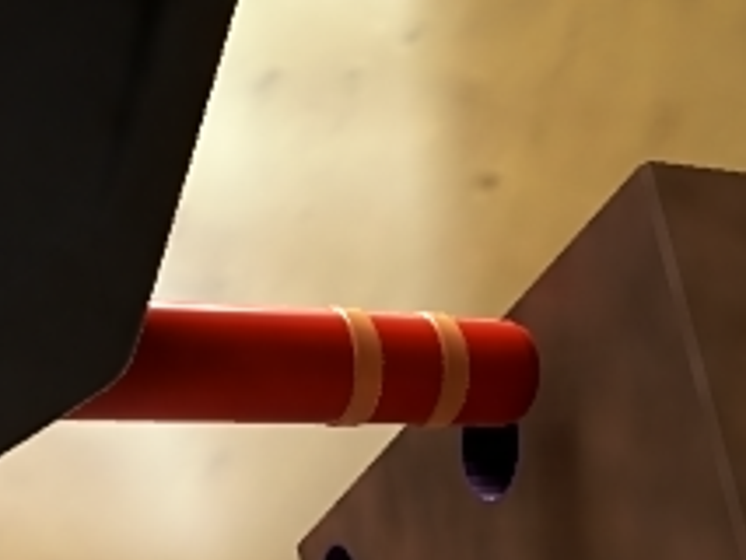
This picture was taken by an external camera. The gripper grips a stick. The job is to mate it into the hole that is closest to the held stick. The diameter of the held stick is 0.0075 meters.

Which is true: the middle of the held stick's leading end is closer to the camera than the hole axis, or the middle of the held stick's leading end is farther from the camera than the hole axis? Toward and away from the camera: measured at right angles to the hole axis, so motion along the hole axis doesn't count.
Closer

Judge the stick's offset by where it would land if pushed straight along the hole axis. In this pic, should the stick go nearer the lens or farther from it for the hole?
Farther

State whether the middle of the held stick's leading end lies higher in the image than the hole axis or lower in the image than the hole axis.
Higher

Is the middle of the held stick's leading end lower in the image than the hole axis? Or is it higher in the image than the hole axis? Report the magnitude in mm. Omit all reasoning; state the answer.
5.2 mm higher

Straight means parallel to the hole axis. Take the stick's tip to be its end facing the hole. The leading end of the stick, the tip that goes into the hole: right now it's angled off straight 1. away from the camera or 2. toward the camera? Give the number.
1

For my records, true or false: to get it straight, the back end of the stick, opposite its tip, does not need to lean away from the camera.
False
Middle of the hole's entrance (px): [489, 445]
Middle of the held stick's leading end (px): [519, 374]
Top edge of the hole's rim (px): [490, 389]
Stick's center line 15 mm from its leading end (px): [337, 368]
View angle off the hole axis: 58.2 degrees
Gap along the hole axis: 2.0 mm
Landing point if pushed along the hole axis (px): [541, 375]
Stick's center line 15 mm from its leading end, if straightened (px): [332, 369]
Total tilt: 3.0 degrees
